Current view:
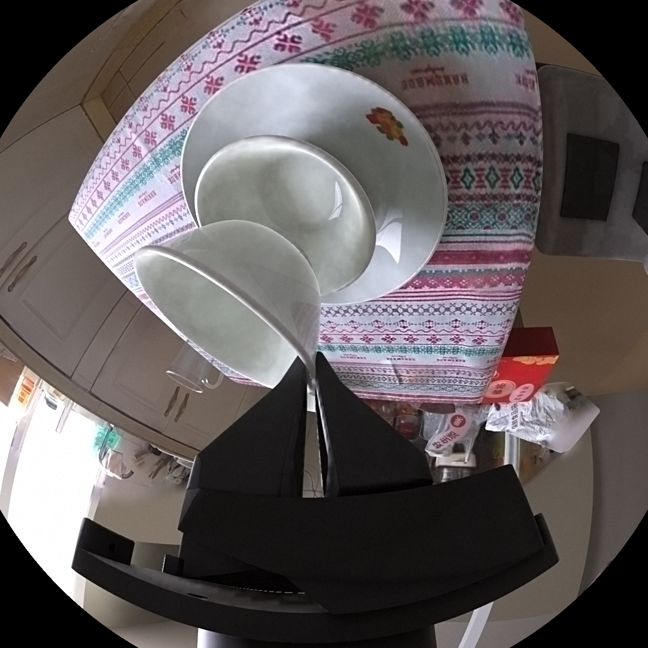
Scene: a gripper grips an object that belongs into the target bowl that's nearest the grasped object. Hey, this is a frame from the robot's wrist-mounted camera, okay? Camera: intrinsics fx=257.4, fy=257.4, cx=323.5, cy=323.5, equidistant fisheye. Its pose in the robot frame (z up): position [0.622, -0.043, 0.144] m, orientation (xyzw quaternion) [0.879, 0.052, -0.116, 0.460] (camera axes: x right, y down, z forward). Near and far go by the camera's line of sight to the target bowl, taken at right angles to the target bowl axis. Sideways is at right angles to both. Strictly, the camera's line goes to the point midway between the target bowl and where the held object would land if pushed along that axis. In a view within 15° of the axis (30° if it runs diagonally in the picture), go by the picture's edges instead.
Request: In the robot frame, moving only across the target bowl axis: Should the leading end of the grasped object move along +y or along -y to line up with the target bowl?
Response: +y
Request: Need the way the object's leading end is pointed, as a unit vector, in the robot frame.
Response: [0.17, 0.03, -0.99]
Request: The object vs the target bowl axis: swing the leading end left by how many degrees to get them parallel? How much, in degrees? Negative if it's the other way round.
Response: 7
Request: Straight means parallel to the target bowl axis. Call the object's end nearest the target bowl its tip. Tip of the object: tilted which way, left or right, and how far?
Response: 7° to the right
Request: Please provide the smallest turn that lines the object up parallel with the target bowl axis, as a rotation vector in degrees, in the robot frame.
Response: [-2, 10, 0]
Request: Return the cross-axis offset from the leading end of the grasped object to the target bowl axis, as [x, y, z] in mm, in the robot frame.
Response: [1.9, 16.2, 0.0]
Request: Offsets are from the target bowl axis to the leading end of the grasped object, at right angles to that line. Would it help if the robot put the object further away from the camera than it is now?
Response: No
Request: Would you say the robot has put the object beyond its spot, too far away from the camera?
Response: Yes
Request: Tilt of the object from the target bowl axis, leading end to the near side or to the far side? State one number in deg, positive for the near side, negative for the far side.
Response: 7
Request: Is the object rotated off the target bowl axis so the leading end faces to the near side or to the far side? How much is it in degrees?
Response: Near side, 7°
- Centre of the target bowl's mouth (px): [274, 231]
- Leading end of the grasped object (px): [271, 261]
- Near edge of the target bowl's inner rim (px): [323, 159]
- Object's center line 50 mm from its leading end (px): [219, 329]
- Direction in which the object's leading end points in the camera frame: [0.41, -0.77, 0.49]
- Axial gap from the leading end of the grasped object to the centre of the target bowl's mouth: 7.1 mm
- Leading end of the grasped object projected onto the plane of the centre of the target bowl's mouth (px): [275, 253]
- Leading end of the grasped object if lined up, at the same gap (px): [269, 238]
